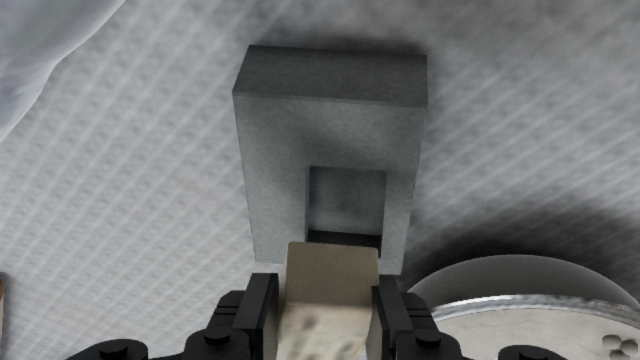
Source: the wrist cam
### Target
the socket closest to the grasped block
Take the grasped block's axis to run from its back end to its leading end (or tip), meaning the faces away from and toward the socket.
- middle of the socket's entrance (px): x=343, y=215
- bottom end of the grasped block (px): x=322, y=280
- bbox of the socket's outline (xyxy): [301, 164, 390, 259]
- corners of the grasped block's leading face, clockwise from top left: x=283, y=238, x=381, y=247, x=353, y=314, x=272, y=307
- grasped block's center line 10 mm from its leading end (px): x=321, y=313
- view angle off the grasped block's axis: 63 degrees
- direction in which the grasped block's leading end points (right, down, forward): [0.02, -0.80, 0.60]
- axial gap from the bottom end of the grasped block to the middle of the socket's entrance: 28 mm
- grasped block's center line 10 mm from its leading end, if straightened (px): x=318, y=310
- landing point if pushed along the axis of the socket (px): x=332, y=208
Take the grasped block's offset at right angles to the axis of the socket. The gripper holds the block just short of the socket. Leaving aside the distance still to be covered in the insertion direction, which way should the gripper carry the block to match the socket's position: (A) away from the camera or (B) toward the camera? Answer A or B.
A
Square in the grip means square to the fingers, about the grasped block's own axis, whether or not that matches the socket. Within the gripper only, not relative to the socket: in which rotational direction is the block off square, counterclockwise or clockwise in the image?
Clockwise
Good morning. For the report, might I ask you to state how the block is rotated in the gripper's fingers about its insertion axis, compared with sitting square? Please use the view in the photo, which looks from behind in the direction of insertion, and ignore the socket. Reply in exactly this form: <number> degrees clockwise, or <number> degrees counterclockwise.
7 degrees clockwise
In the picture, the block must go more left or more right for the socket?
More right
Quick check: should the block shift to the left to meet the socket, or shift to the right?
It should shift to the right.
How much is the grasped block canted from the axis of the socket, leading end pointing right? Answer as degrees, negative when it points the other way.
-6
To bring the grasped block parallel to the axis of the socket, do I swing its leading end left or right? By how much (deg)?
6 degrees right
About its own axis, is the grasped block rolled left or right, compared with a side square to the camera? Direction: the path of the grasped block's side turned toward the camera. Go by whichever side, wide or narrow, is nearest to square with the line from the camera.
right
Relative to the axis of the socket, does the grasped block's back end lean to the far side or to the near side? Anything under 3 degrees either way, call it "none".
far side
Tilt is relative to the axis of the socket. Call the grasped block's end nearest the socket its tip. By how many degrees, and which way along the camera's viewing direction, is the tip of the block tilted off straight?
7° toward the camera
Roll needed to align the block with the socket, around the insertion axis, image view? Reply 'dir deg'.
ccw 8
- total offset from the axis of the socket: 5 mm
